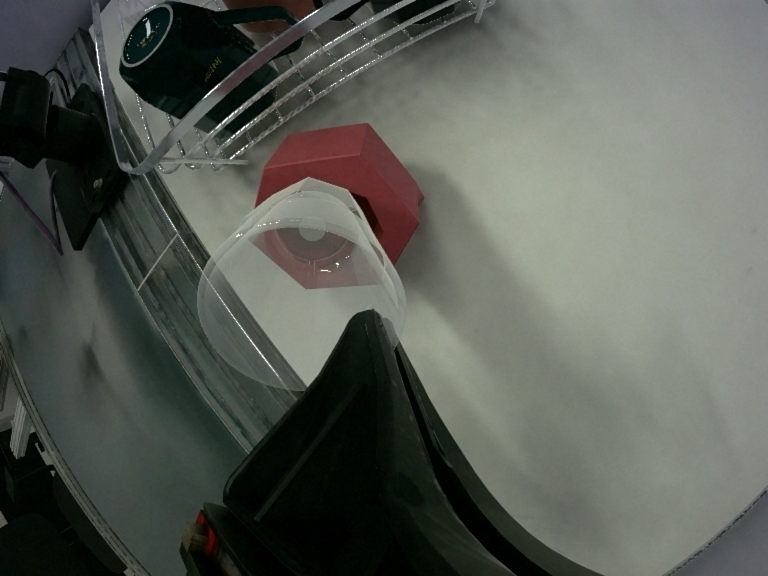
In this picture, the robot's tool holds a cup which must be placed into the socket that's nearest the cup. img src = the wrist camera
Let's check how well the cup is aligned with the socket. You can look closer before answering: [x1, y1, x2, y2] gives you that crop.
[100, 30, 510, 440]
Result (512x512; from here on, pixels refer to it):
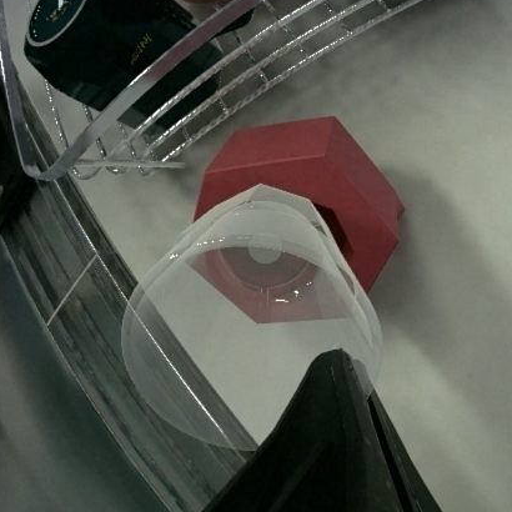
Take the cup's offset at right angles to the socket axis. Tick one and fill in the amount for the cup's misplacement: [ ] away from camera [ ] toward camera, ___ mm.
Toward camera, 8 mm
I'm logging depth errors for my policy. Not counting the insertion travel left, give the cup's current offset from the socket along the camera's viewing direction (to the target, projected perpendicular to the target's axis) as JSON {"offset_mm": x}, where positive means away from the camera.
{"offset_mm": -8}
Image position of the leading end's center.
[265, 245]
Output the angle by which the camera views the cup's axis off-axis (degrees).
23°
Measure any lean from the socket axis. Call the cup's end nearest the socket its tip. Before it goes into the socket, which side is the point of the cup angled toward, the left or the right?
It's angled toward the left.
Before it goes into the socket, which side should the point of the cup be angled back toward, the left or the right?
It should be angled back toward the right.
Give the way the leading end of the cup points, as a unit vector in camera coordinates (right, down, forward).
[-0.11, -0.54, 0.83]
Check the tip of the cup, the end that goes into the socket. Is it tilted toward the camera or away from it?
Away from it
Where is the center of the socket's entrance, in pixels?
[285, 251]
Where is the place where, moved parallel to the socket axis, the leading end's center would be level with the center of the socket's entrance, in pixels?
[270, 229]
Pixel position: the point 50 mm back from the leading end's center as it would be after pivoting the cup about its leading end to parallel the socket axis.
[235, 342]
